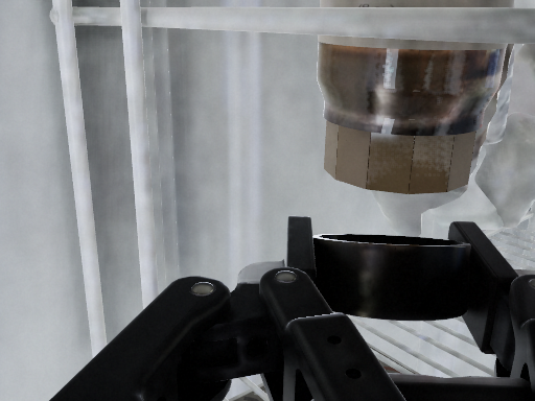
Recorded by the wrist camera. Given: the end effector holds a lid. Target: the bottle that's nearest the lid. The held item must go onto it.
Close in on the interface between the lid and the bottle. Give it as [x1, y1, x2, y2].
[255, 110, 535, 390]
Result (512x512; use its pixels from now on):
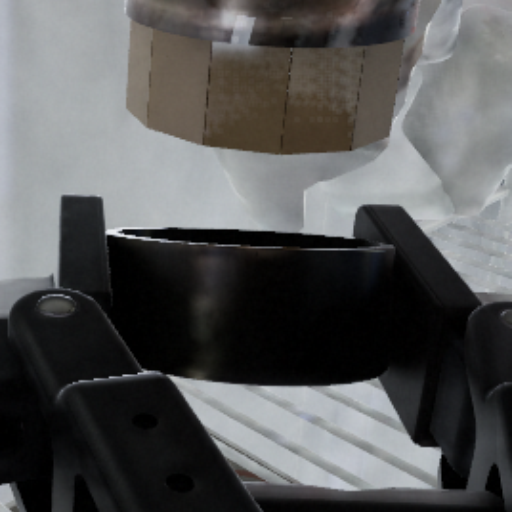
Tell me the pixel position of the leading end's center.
(244, 237)
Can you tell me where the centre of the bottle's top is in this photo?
(256, 113)
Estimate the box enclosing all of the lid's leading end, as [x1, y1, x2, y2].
[104, 227, 394, 249]
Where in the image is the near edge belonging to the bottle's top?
(252, 153)
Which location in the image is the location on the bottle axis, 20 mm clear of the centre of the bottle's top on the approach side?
(244, 236)
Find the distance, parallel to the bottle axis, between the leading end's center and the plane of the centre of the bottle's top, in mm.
20.0 mm
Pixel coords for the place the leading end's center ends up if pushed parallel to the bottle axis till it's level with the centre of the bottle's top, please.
(257, 114)
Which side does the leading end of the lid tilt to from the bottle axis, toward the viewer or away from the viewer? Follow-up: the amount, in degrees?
19° away
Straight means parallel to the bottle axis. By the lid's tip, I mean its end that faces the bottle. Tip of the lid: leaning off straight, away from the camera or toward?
Away
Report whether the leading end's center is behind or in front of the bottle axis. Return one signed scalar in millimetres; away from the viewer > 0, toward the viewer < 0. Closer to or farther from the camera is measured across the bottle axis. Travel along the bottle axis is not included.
-0.1
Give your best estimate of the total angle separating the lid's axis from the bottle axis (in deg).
19
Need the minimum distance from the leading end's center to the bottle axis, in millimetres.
0.1
